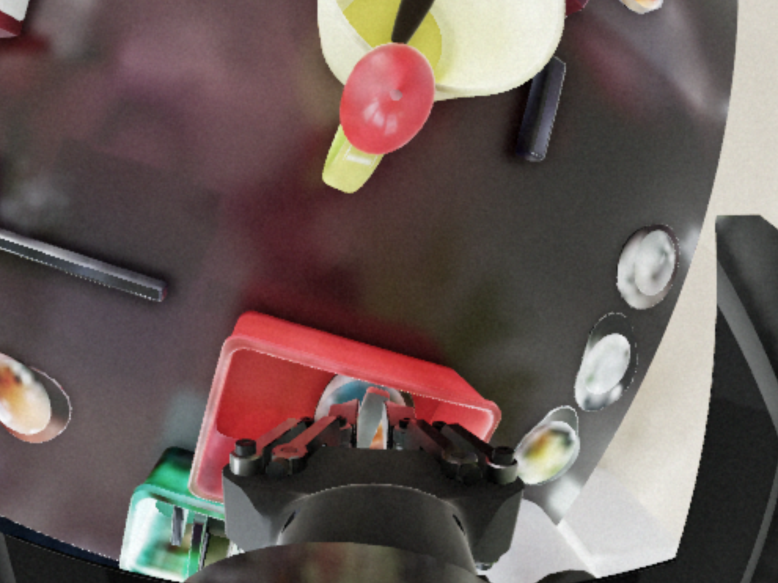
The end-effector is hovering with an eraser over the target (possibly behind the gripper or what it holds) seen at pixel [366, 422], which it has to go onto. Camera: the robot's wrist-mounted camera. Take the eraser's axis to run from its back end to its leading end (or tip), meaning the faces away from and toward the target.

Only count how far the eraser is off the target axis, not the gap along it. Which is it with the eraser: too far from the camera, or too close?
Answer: Too close to the camera, 14.0 mm.
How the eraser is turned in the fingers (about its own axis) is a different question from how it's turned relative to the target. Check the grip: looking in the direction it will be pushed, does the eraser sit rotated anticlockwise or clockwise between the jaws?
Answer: It sits rotated clockwise between the jaws.
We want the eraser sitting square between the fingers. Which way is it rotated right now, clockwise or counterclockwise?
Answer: Right now it's rotated clockwise, by 17.6°.
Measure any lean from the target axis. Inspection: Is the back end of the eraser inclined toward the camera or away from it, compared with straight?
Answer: The back end is inclined 9.2° toward the camera.
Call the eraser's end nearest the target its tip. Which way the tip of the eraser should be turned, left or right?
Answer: It should be turned to the left.
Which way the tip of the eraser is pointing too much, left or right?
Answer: It points too much to the right.
